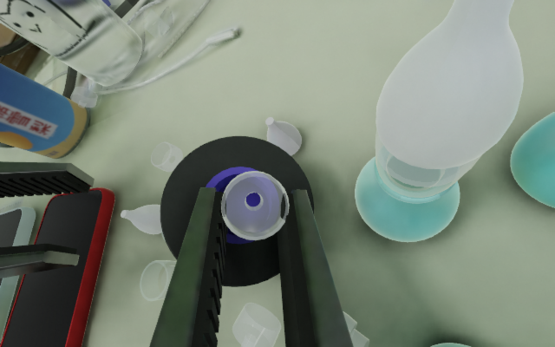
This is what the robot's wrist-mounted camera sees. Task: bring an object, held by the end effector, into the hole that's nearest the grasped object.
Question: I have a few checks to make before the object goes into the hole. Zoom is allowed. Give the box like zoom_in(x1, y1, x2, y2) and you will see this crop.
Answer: zoom_in(160, 110, 330, 280)
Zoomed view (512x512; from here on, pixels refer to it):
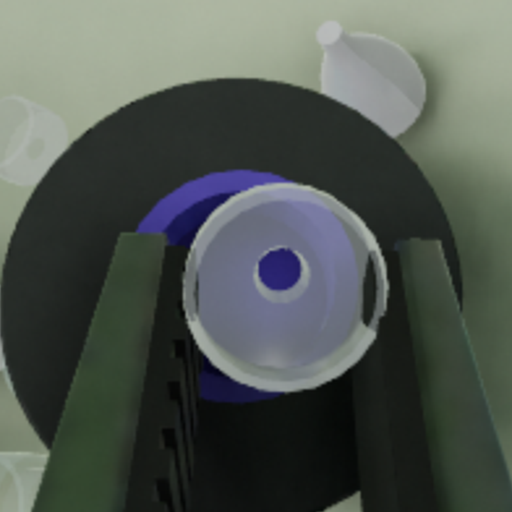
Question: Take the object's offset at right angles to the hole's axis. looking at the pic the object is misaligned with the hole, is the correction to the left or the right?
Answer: to the left
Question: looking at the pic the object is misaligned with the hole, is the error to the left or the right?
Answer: to the right
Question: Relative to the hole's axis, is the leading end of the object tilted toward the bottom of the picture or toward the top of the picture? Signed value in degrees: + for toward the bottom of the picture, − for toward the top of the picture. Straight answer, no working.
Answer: -19
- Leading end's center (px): (279, 269)
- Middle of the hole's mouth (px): (242, 280)
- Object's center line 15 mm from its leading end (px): (286, 287)
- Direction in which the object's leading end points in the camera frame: [-0.15, -0.01, 0.99]
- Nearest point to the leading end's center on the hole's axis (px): (241, 262)
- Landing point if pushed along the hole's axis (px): (276, 285)
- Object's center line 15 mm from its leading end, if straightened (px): (286, 235)
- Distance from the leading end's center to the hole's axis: 4.5 mm
